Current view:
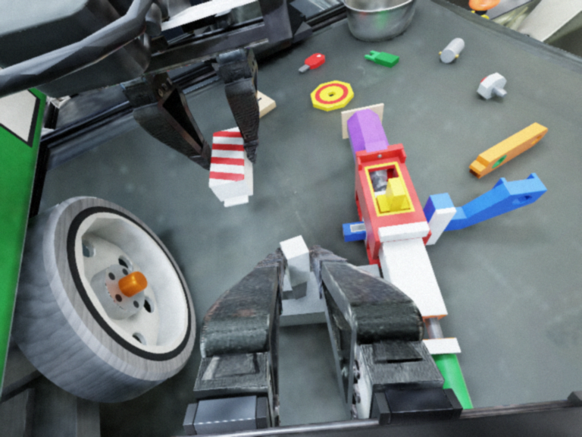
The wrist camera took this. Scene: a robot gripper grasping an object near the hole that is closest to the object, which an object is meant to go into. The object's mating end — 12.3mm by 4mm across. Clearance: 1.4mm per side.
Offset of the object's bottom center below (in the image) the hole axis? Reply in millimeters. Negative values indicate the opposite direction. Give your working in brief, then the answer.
Bottom at (300, 295), hole at (290, 294)
Gap along the axis ≈ 2.1 mm
Pushed straight in, it lands at (300, 296)
Its miss has a component of 2.1 px down in the image
Scale that way ≈ 1.34 px/mm
Offset = 2.1 / 1.34 = 1.6 mm
So: 1.6

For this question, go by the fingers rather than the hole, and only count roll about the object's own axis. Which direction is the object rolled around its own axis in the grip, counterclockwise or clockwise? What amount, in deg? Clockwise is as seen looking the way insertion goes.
16° counterclockwise

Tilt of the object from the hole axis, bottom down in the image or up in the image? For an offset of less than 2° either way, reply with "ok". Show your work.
Bottom at (300, 295)
50 mm back along its center line: (296, 261)
If it were straight, that would be at (285, 273)
The difference has a component of 12.0 px up in the image
At about 1.63 px/mm, that's 12.0 / 1.63 = 7.4 mm
Its upper end leans asin(7.4 / 50) = 9° that way, so its bottom points down in the image
So: Down

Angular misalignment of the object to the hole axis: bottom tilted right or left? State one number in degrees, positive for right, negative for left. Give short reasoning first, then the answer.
Bottom at (300, 295)
50 mm back along its center line: (296, 261)
If it were straight, that would be at (285, 273)
The difference has a component of 10.4 px right
At about 1.67 px/mm, that's 10.4 / 1.67 = 6.2 mm
Its upper end leans asin(6.2 / 50) = 7° that way, so its bottom points left
So: -7

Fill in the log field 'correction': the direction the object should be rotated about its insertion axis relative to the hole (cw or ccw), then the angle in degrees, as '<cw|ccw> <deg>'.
cw 18

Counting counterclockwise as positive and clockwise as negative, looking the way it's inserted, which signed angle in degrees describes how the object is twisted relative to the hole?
18°
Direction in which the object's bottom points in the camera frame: [0.08, 0.64, 0.77]
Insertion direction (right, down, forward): [0.20, 0.51, 0.84]
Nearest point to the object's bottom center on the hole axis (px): (289, 294)
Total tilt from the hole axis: 11°
